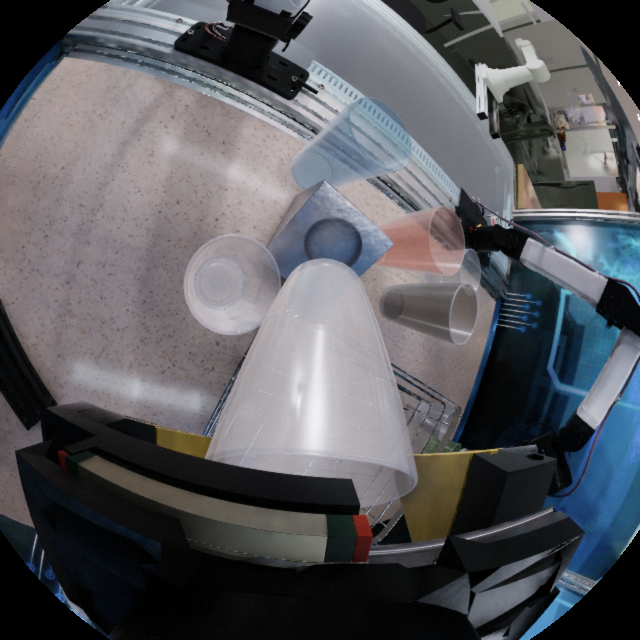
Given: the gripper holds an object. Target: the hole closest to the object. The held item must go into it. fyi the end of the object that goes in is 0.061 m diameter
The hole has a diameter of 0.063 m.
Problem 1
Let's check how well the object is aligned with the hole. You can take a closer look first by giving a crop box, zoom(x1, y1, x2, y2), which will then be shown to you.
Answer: zoom(150, 130, 530, 510)
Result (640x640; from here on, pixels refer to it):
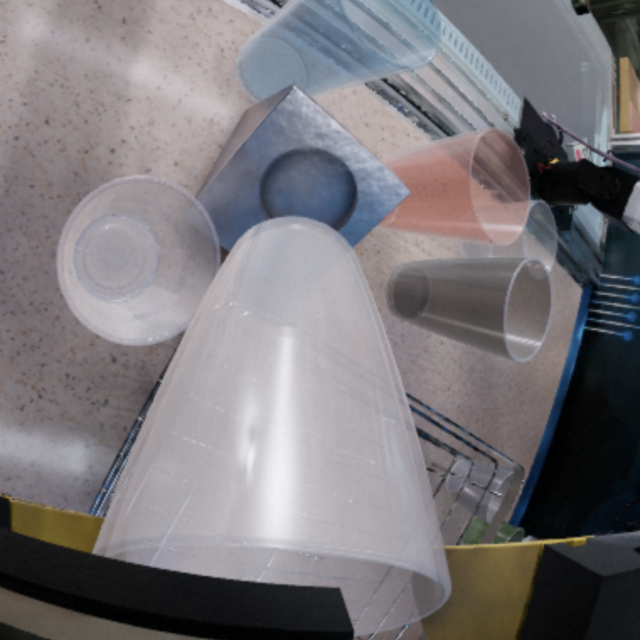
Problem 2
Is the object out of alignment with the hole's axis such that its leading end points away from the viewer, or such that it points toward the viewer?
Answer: Toward
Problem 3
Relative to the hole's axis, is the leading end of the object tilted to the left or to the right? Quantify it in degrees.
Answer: Right, 1°
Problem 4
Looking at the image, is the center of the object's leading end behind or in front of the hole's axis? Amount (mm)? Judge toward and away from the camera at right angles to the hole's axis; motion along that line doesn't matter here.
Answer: Behind, 5 mm
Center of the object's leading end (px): (292, 274)
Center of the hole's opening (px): (307, 195)
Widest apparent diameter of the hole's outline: 100 px
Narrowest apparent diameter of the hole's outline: 93 px
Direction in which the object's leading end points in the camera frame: [0.05, -0.62, 0.78]
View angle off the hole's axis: 19°
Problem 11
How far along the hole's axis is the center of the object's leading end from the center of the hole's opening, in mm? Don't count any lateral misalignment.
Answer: Can't tell exactly from this far: roughly 72 to 101 mm. A closer look would settle it.
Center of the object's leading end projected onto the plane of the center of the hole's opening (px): (296, 203)
